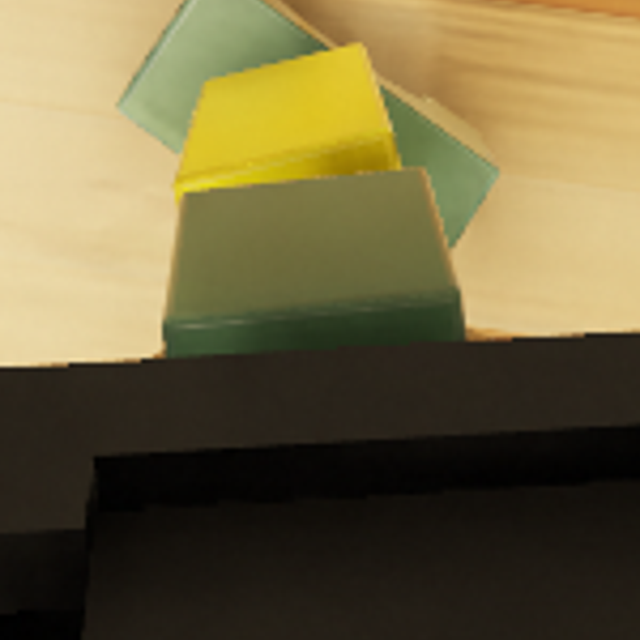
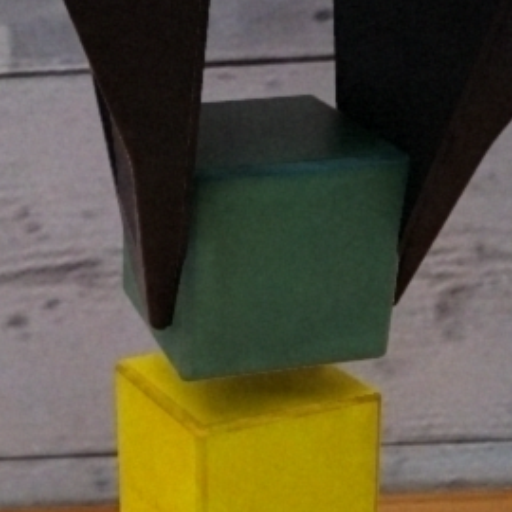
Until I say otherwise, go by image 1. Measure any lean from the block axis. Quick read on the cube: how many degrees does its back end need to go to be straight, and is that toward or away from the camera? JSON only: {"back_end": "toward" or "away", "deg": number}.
{"back_end": "toward", "deg": 8}
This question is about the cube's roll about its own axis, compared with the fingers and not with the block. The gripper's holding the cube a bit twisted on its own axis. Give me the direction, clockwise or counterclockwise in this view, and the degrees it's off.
Counterclockwise, 3°
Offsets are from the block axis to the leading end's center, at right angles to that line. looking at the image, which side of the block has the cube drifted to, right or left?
right
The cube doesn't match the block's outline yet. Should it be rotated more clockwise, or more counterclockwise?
It should be rotated more counterclockwise.
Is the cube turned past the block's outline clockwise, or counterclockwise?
clockwise
